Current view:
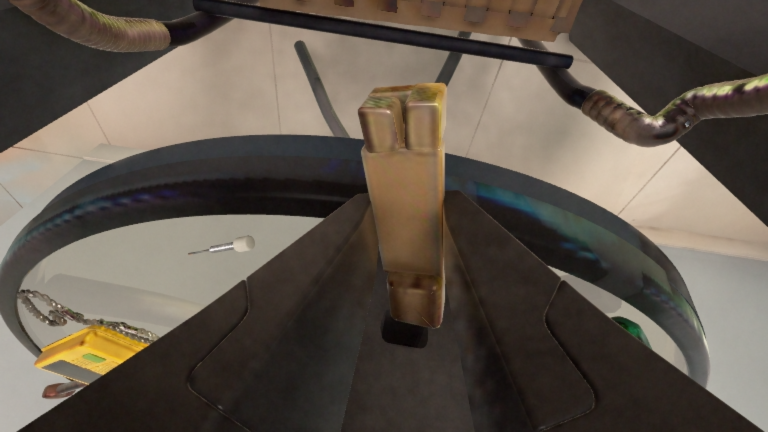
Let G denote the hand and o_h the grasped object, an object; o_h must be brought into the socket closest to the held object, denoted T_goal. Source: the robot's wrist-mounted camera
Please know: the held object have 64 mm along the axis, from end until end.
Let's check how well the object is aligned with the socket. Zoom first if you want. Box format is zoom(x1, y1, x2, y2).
zoom(190, 22, 600, 432)
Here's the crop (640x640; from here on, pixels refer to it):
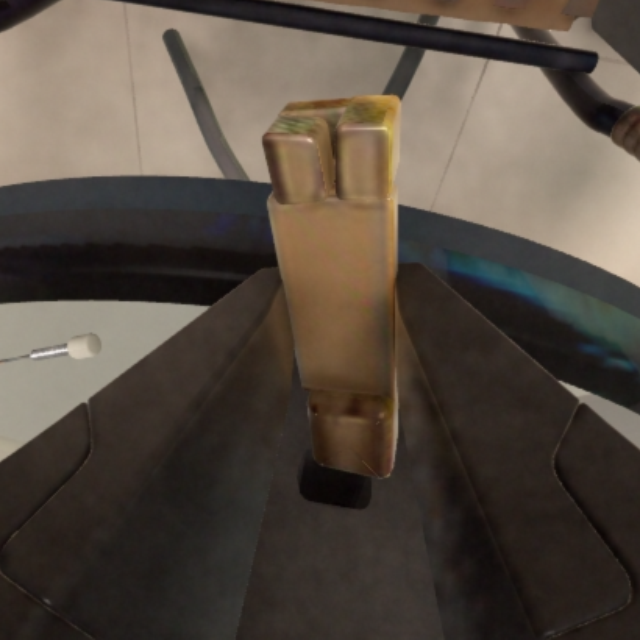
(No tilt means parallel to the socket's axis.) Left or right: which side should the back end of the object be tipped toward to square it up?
Right
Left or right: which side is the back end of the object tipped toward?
Left
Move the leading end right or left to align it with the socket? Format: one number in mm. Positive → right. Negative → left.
-2.9
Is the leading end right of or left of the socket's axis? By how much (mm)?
right, 2.9 mm
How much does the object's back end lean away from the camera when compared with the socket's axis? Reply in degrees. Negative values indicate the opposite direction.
1
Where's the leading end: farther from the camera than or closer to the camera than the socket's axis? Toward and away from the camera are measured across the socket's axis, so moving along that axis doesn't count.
closer
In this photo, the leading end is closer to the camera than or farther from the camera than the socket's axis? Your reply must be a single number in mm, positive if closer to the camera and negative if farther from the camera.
9.8
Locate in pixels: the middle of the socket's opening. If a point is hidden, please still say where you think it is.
(334, 476)
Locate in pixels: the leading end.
(356, 451)
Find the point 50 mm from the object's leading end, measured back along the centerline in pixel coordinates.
(337, 222)
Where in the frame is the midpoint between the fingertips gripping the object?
(351, 282)
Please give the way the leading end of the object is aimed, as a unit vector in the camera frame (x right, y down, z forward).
[0.12, 0.76, 0.63]
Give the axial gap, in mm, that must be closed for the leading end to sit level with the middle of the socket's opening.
30.7 mm
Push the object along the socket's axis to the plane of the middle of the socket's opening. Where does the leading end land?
(335, 518)
